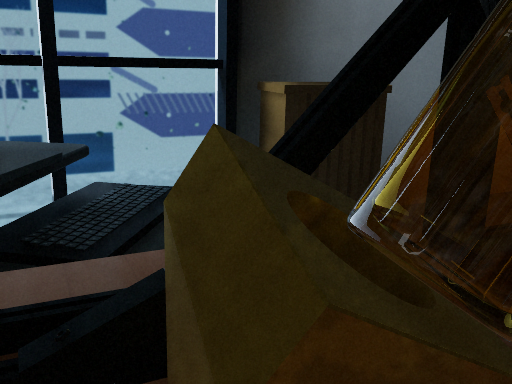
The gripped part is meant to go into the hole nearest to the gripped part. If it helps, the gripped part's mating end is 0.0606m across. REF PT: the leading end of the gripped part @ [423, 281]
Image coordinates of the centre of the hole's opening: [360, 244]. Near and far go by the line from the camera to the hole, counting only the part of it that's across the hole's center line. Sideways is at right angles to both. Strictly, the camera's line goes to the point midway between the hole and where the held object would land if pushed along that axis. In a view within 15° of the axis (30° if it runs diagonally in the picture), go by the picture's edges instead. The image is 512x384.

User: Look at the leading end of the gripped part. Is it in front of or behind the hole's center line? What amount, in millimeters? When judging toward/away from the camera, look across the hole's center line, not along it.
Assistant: in front, 13.8 mm
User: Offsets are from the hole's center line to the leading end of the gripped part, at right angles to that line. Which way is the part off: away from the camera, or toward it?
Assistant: toward
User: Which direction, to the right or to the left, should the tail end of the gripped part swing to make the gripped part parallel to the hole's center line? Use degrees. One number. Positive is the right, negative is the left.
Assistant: 3
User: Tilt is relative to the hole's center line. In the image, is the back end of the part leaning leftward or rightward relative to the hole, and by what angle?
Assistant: Leftward, 3°
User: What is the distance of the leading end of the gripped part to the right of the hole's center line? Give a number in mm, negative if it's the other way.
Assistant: 22.3
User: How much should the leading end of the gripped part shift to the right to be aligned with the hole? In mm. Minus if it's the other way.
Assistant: -22.3
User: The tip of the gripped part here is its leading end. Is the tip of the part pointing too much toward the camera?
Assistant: Yes
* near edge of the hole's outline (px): [340, 258]
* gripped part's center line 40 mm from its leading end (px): [503, 173]
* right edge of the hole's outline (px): [436, 304]
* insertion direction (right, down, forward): [-0.55, 0.79, 0.26]
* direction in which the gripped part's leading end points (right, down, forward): [-0.57, 0.82, 0.06]
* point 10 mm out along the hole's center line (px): [378, 222]
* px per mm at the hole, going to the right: 3.0
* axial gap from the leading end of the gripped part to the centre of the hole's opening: 6.3 mm
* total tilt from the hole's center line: 12°
